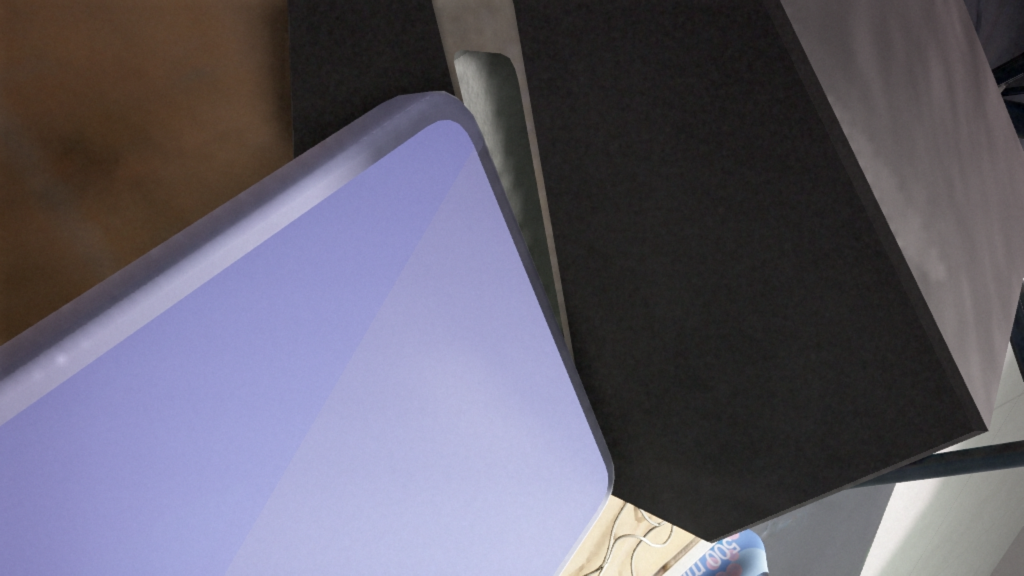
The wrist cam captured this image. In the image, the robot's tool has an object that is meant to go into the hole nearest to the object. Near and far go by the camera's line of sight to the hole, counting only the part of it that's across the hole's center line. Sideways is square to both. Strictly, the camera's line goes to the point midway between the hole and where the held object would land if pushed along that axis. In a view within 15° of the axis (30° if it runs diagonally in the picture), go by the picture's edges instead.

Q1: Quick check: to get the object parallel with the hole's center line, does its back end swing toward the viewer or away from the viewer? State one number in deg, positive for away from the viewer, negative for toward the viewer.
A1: -2
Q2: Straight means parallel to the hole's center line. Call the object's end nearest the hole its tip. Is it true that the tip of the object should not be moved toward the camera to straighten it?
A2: Yes
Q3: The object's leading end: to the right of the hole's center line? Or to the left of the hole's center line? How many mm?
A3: right, 3 mm
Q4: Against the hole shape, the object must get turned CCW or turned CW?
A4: CW
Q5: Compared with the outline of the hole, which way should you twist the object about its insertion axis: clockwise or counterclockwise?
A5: Twist it clockwise.
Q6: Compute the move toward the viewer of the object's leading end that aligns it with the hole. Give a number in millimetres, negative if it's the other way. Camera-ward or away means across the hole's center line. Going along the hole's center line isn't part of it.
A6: -2
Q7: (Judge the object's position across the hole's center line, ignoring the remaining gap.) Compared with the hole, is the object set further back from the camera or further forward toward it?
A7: Further forward
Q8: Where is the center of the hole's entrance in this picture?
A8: (531, 288)
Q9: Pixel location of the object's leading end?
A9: (538, 313)
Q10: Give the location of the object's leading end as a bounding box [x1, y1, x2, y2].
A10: [423, 88, 622, 475]
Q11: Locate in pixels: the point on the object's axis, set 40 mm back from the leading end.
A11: (331, 536)
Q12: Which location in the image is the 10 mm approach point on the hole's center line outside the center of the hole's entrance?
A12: (492, 330)
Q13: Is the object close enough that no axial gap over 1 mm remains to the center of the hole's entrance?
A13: no
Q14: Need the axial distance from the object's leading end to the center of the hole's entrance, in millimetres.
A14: 4 mm
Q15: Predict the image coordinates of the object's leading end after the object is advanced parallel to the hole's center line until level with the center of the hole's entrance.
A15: (553, 296)
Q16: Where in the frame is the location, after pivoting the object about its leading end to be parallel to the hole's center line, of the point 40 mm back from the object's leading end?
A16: (338, 541)
